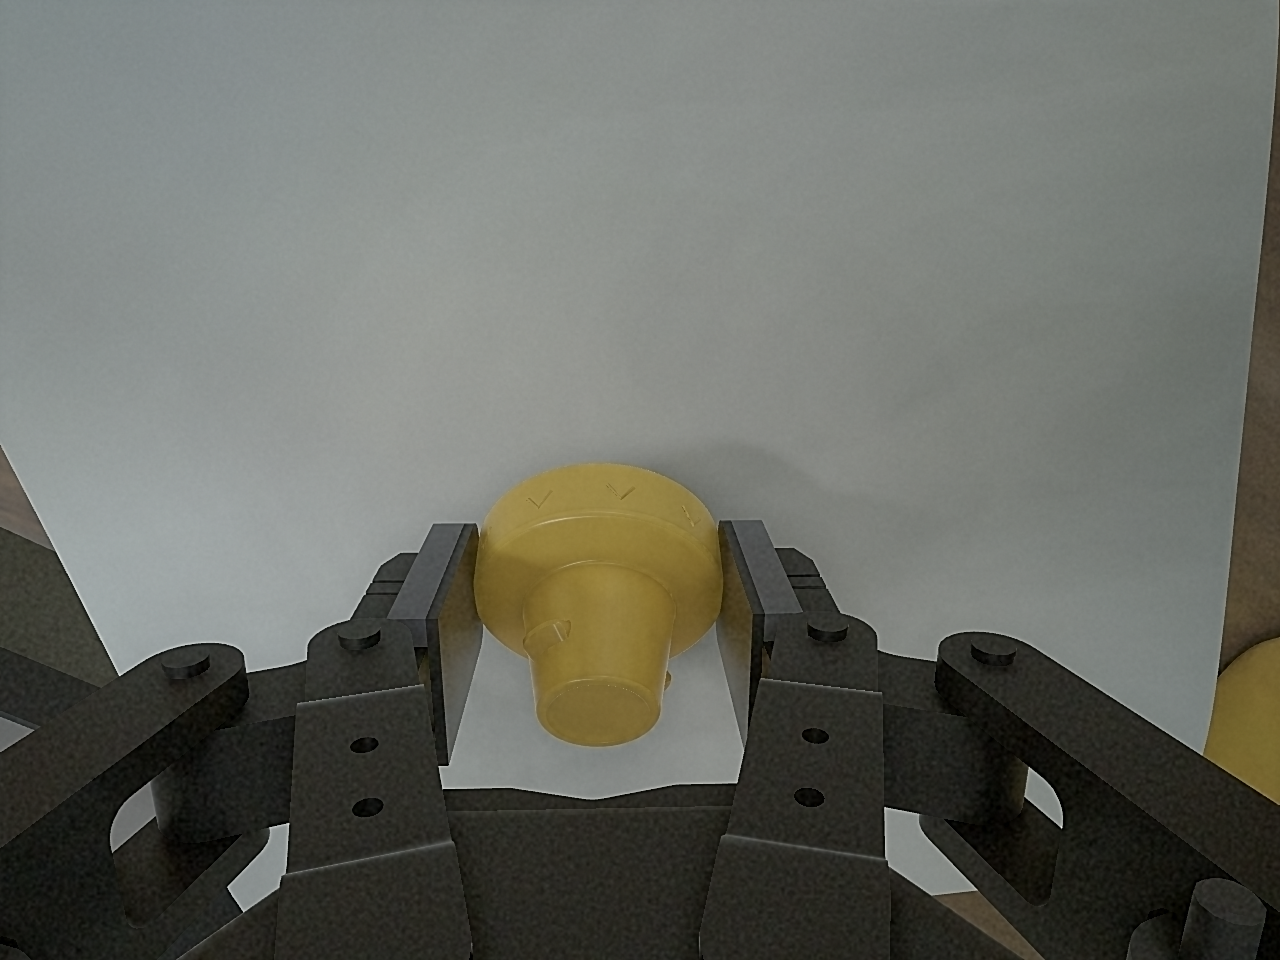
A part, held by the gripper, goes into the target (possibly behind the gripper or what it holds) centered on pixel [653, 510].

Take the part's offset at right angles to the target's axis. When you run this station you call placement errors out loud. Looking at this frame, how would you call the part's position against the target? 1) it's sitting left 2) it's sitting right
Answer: 1
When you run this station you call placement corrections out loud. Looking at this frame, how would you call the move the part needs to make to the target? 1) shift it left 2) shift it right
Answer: 2
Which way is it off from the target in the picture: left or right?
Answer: Left
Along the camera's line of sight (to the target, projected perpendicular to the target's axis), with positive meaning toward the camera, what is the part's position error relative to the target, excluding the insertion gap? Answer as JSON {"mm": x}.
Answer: {"mm": -1.4}
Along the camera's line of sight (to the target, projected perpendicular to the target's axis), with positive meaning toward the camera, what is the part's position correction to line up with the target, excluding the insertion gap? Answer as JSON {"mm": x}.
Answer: {"mm": 1.4}
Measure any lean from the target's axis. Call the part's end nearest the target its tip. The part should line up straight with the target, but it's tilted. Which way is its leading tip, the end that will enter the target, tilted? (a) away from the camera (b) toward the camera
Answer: b
